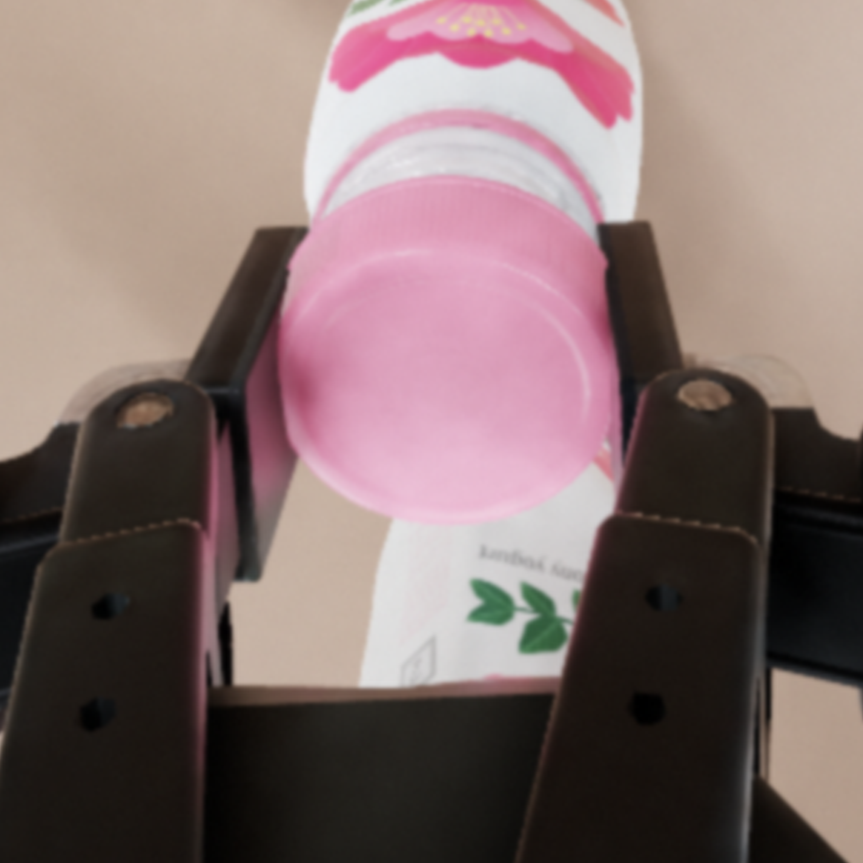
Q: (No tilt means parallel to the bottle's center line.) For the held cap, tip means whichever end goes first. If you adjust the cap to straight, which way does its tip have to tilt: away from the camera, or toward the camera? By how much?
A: Away from the camera, 15 degrees
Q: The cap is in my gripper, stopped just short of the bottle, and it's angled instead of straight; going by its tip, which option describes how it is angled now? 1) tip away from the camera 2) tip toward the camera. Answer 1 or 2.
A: 2
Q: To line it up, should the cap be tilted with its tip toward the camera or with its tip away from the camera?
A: Tilt it 15° with its tip away from the camera.
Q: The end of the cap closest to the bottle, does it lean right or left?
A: It leans left.
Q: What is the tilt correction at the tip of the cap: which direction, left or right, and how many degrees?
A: Right, 3°
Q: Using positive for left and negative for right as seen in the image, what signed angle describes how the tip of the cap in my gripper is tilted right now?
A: 3°
